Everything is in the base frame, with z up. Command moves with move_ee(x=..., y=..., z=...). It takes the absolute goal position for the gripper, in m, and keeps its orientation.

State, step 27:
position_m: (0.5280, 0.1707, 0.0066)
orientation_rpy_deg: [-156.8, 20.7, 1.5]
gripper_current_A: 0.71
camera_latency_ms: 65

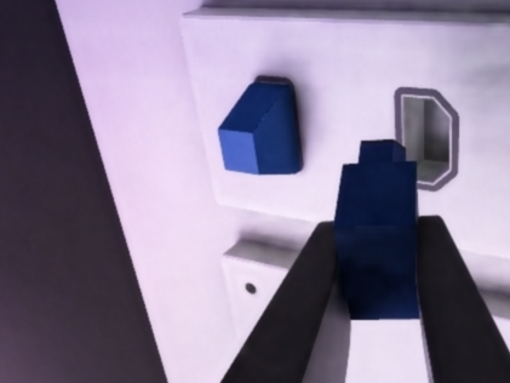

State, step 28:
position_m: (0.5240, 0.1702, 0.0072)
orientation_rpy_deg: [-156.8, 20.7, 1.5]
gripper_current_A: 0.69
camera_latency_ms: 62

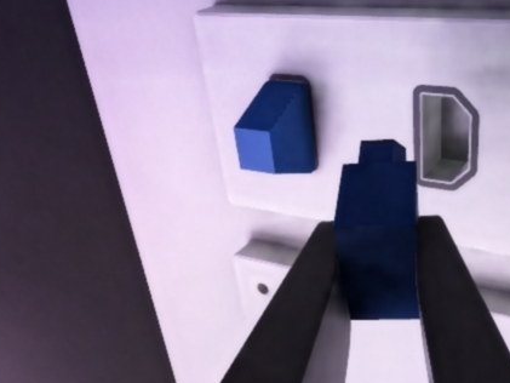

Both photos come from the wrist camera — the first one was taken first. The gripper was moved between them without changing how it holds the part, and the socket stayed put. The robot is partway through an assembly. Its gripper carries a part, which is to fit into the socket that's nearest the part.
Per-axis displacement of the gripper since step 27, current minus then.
(-0.0040, -0.0005, 0.0006)

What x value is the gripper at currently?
0.5240
